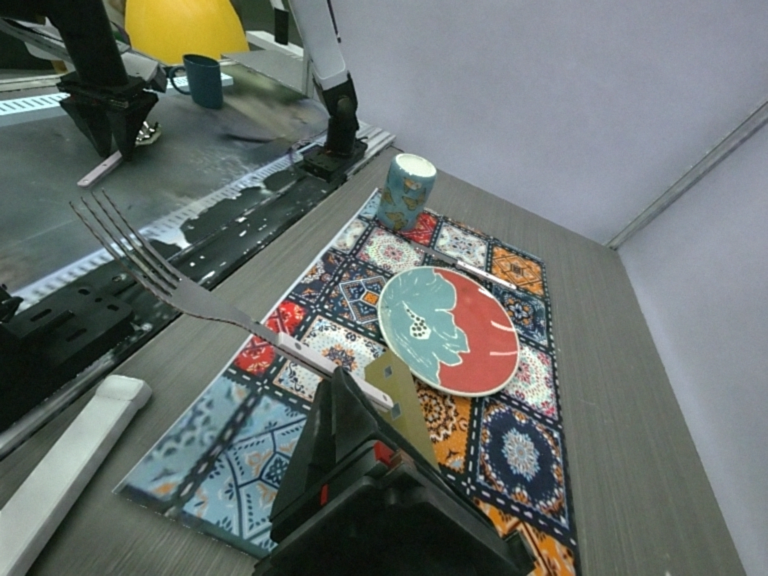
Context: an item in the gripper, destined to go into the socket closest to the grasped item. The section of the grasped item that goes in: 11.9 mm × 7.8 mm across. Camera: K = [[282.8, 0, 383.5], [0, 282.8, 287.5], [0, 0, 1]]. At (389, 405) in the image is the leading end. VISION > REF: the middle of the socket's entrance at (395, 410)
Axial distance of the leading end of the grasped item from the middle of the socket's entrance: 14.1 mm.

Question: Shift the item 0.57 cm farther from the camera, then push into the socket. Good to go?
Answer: Not yet. Tilt the item's rear end 5° up in the image and 8° farther from the camera, pivoting on its leading end. Turn it 3° clockwise, as seen from its rear end. Then make that move, and push it straight in.
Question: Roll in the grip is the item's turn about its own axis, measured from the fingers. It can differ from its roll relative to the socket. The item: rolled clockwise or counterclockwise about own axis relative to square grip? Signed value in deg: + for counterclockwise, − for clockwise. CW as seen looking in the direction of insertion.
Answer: -4
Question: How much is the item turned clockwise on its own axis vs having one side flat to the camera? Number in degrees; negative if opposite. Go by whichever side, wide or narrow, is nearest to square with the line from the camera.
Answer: 34
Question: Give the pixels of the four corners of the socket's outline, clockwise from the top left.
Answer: (390, 407), (398, 402), (400, 414), (393, 419)
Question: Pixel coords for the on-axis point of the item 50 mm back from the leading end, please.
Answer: (349, 382)
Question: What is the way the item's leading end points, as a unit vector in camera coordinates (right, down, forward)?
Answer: [0.59, 0.57, 0.57]
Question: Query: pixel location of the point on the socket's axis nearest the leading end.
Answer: (385, 402)
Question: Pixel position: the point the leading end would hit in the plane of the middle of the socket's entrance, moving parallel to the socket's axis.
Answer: (399, 413)
